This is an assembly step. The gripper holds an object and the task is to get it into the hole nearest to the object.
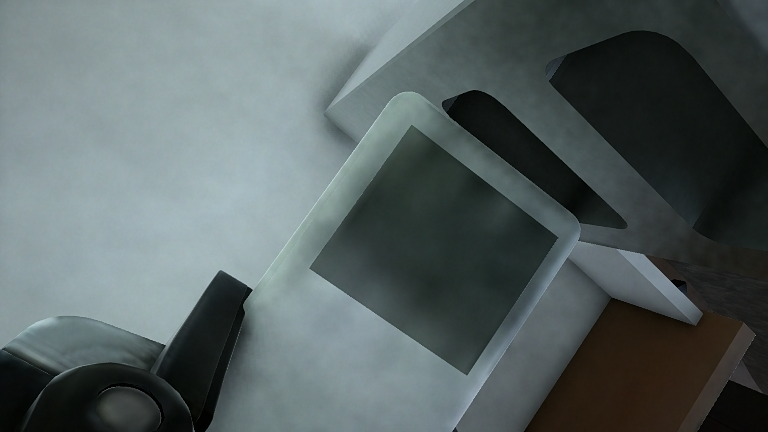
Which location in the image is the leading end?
(486, 159)
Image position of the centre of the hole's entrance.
(532, 165)
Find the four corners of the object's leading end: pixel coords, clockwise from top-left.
(411, 80), (591, 222), (542, 219), (393, 104)
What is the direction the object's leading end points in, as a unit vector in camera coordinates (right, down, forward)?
[0.58, -0.81, 0.08]
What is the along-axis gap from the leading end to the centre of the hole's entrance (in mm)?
6.1
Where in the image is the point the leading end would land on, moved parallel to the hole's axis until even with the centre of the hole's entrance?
(503, 133)
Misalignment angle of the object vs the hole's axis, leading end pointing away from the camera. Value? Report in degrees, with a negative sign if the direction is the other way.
-1
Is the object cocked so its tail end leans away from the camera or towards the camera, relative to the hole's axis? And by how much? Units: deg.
1 deg away
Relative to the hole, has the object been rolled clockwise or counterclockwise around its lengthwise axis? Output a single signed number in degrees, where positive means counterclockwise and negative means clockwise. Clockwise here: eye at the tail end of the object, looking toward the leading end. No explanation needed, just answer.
9
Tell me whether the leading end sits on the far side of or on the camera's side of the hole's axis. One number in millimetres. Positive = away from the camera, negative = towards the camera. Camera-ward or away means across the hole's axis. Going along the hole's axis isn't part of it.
-6.0
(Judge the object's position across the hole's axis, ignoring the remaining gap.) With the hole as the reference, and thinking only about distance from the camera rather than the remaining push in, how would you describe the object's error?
Closer to the camera than the target
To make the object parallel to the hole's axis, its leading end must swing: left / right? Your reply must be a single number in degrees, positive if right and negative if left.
0
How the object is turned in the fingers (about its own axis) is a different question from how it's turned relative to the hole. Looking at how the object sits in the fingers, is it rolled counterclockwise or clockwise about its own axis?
counterclockwise
